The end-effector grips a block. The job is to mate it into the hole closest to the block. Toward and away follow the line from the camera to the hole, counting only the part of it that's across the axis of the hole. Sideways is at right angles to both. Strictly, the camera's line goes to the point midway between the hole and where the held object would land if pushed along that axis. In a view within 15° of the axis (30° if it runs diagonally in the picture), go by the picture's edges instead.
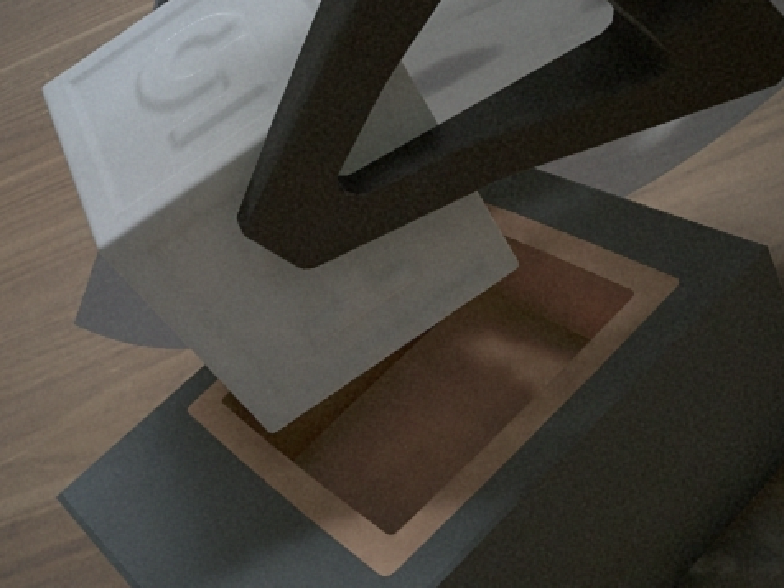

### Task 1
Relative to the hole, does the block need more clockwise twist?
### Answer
No.
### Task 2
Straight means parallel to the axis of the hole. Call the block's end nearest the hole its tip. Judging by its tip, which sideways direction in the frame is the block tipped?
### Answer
Right
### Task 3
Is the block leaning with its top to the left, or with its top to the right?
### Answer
Top to the left
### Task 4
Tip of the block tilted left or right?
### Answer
Right
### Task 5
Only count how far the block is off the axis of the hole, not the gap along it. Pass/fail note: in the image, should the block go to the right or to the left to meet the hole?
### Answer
To the right
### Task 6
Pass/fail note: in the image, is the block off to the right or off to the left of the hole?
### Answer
Off to the left
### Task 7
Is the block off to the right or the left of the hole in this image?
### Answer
The left
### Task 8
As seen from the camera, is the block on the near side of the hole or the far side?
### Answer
far
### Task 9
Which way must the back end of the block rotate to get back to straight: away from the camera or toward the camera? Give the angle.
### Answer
Away from the camera, 7.7°
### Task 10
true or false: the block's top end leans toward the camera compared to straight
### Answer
true
